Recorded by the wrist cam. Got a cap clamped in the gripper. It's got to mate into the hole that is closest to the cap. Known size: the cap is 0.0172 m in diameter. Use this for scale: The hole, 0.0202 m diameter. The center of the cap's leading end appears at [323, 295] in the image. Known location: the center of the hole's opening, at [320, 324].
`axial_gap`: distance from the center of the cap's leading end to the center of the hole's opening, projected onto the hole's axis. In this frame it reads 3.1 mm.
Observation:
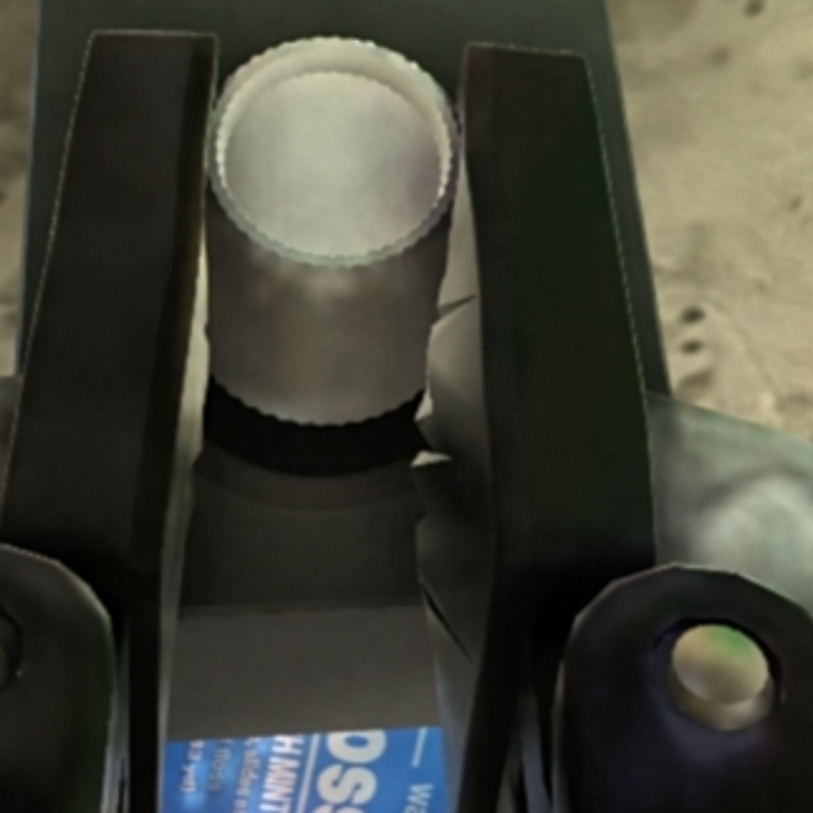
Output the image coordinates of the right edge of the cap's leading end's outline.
[465, 304]

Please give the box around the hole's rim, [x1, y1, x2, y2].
[154, 186, 481, 476]

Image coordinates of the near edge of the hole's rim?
[308, 478]

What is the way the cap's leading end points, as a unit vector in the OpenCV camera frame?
[-0.09, 0.59, 0.80]

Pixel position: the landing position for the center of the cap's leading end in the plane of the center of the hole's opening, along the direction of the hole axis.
[322, 320]

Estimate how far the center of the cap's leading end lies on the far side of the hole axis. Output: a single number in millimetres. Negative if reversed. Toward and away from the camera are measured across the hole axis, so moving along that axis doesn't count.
0

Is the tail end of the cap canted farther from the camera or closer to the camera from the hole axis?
Closer

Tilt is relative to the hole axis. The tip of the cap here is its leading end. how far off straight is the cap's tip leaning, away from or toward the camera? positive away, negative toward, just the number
+3°

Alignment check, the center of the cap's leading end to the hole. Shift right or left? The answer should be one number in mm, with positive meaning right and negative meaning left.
0
